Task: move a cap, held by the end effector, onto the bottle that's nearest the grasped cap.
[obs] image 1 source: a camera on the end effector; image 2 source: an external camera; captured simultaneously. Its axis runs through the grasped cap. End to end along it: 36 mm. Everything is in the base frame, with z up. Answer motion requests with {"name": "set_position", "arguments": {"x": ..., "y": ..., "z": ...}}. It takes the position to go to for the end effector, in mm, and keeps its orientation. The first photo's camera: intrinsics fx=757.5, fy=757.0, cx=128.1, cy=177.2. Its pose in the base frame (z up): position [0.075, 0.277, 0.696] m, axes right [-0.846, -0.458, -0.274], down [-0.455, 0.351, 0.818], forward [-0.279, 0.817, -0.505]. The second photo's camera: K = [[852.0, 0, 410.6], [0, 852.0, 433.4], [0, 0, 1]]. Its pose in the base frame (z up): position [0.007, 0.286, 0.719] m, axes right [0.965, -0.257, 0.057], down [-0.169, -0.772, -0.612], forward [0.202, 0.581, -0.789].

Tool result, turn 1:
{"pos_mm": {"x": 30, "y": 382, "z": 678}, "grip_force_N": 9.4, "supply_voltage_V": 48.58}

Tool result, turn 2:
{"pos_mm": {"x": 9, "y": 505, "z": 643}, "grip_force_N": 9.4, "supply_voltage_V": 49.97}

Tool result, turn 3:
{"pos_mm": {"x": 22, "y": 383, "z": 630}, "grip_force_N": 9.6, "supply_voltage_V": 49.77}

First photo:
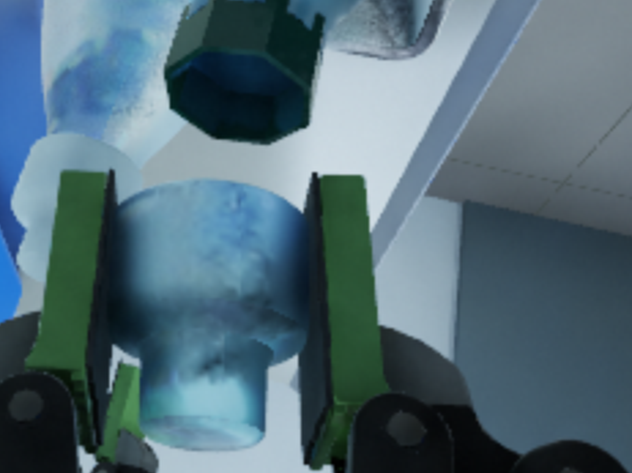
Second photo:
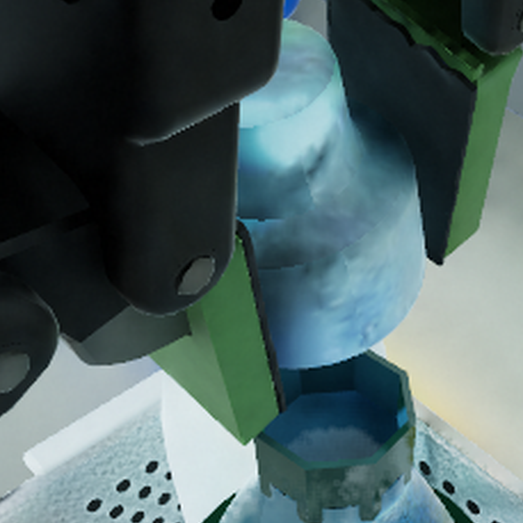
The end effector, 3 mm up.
{"name": "set_position", "arguments": {"x": 22, "y": 383, "z": 633}}
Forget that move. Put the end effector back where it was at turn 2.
{"name": "set_position", "arguments": {"x": 9, "y": 505, "z": 643}}
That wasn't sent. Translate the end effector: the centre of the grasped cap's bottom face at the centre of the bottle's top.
{"name": "set_position", "arguments": {"x": 25, "y": 380, "z": 604}}
